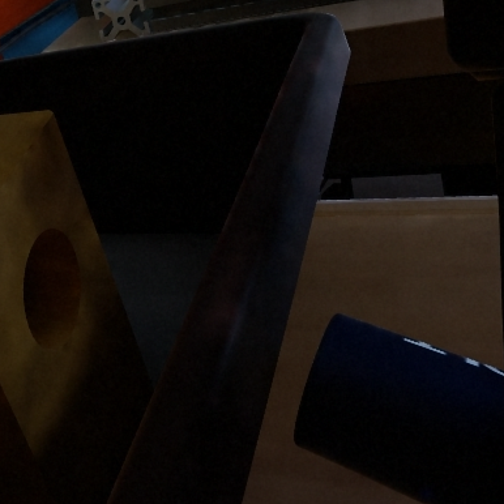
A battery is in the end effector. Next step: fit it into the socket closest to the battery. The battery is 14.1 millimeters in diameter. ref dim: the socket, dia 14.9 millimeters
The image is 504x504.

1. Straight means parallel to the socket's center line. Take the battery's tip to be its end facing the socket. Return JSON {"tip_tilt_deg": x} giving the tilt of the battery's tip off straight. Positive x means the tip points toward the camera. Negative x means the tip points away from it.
{"tip_tilt_deg": 5}
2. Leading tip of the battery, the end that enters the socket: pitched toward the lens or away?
Toward the lens
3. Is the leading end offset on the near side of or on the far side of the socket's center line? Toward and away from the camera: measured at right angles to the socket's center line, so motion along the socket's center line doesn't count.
far side
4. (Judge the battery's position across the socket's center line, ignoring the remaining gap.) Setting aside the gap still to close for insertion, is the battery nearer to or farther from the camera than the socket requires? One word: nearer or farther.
farther
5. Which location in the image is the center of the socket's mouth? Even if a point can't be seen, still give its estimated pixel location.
(53, 288)
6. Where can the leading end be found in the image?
(314, 377)
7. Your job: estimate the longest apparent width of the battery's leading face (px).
139 px
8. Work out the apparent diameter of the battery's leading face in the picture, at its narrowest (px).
14 px
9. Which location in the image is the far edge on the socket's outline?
(80, 292)
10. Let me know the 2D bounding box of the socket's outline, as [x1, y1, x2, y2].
[23, 228, 80, 351]
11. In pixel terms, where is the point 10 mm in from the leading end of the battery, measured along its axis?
(428, 423)
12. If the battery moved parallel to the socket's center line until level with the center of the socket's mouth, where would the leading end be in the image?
(61, 349)
